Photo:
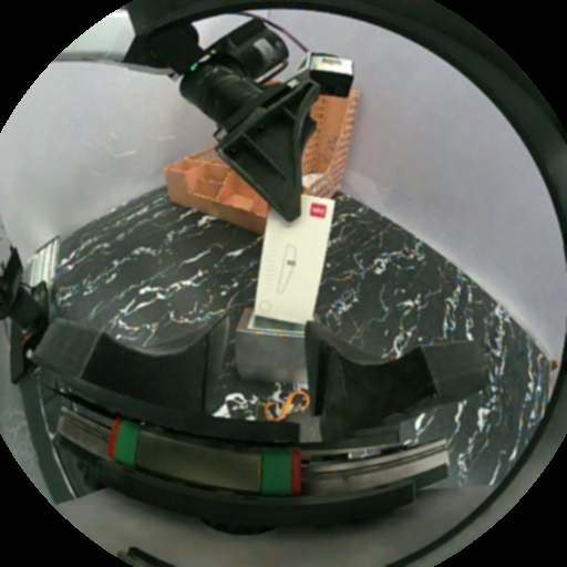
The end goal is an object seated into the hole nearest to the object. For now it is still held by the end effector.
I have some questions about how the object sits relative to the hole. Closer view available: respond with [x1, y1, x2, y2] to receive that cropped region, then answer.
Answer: [210, 110, 450, 350]
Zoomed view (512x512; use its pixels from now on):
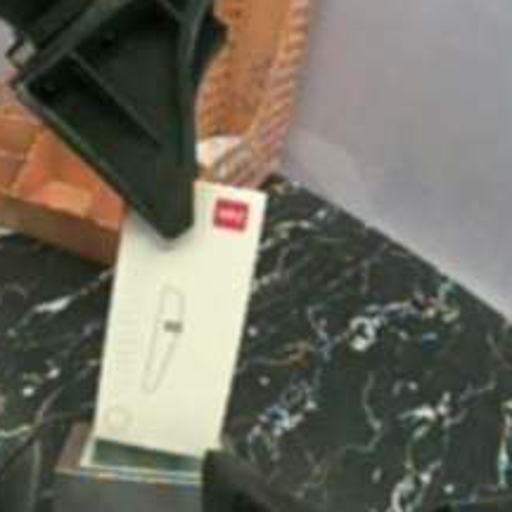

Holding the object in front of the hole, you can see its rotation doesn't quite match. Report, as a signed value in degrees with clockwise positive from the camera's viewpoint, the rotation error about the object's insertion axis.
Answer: +8 degrees

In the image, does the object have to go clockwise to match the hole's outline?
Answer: No.

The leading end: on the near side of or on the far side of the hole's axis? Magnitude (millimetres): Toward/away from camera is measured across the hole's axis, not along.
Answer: Unclear from this view: probably between 0.0 mm and 11.0 mm to the far side. A closer look or another angle would help.

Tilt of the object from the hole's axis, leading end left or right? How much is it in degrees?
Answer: 3° left

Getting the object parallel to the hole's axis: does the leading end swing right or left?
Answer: Right

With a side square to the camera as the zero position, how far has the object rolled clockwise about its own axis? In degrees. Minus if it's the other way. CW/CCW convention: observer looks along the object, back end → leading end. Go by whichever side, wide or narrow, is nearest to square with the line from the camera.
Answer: 3

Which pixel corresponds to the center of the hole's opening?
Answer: (155, 452)

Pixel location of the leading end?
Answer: (157, 435)

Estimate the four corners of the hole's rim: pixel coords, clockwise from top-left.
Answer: (97, 432), (211, 442), (223, 475), (89, 464)

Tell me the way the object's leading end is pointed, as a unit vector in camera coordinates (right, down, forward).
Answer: [-0.16, 0.95, 0.25]

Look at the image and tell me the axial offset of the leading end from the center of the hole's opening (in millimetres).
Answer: 5.7

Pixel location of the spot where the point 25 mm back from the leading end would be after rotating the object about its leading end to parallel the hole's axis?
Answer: (163, 382)

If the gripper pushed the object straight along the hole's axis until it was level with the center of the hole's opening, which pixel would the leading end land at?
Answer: (156, 446)
